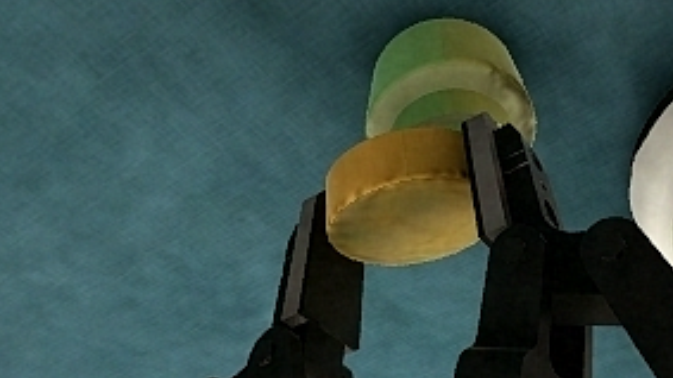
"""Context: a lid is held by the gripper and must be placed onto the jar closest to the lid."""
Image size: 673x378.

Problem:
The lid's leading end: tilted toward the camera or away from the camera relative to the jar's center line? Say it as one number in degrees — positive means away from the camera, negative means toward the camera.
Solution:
-18
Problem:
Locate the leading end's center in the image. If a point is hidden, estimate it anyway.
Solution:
(409, 177)
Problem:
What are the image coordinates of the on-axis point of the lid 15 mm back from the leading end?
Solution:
(417, 226)
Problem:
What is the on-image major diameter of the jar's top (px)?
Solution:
135 px
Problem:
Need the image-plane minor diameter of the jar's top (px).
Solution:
105 px
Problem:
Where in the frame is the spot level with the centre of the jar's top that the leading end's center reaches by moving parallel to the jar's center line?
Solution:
(409, 151)
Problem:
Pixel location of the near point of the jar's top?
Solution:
(452, 112)
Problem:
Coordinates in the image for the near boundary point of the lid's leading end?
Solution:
(405, 127)
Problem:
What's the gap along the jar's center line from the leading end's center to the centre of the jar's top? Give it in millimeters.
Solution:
11 mm
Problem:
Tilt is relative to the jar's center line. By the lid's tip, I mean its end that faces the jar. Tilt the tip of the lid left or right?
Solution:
Right
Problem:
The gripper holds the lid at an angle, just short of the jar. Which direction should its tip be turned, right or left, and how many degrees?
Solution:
Right, 6 degrees
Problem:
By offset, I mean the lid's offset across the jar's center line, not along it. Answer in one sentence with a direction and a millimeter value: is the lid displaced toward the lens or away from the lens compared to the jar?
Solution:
It is displaced 8 mm toward the lens.
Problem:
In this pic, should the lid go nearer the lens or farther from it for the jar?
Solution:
Farther
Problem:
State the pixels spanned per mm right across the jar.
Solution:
3.2
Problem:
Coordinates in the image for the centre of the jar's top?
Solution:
(455, 168)
